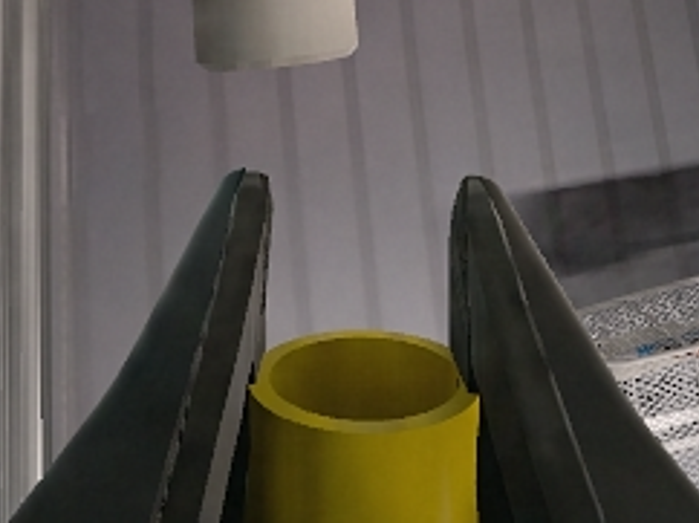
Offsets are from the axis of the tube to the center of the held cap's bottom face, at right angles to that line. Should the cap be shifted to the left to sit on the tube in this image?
Yes
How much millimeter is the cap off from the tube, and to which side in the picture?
7 mm to the right
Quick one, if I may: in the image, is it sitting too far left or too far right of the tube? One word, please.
right
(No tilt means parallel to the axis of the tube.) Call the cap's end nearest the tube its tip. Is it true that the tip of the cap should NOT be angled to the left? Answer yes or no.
no
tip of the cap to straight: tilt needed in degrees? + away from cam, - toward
-2.0°
